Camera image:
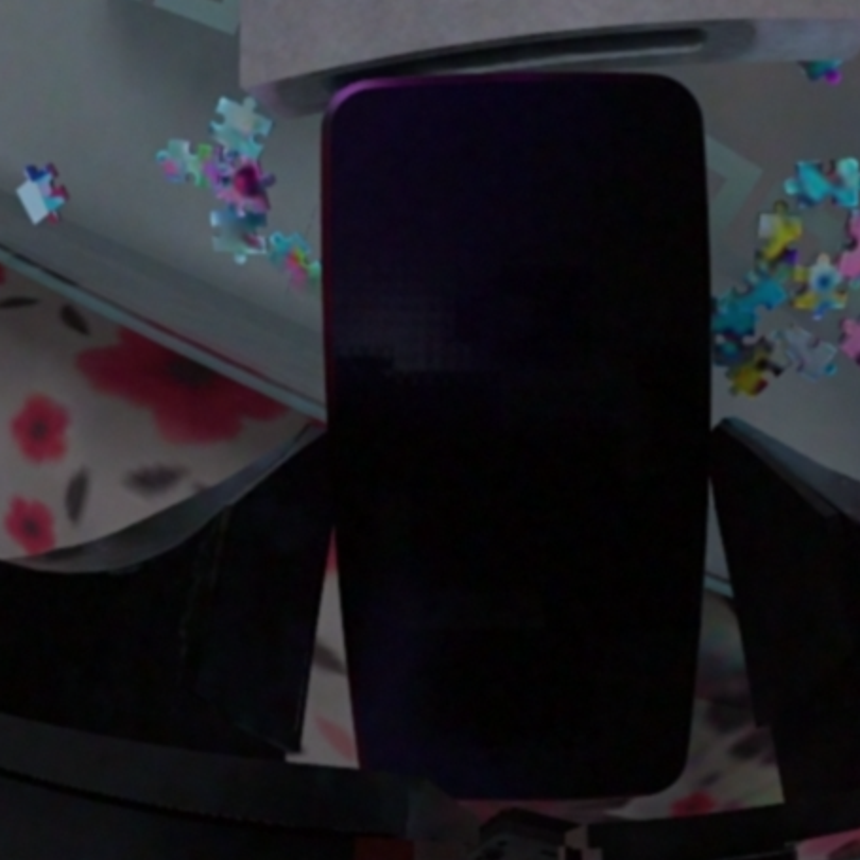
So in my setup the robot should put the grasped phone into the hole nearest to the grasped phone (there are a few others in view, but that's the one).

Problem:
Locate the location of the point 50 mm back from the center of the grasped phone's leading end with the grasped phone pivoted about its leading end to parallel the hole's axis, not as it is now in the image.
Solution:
[535, 303]

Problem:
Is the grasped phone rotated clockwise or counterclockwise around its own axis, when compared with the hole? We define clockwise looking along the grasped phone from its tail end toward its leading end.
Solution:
clockwise

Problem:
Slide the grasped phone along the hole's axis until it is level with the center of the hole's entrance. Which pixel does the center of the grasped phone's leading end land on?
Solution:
[510, 57]

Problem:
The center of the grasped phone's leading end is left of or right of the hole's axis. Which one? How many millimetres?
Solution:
0 mm

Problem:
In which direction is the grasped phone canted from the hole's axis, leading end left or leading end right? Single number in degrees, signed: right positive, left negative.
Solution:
4

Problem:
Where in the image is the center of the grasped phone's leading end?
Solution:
[511, 75]

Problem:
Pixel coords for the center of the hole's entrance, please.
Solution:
[511, 57]

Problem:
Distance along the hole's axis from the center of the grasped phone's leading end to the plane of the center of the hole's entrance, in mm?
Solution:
4 mm

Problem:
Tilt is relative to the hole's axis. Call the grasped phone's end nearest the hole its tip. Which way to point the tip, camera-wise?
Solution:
Away from the camera.

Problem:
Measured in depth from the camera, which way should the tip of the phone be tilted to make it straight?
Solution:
Away from the camera

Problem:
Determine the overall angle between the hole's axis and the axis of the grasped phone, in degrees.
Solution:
5 degrees
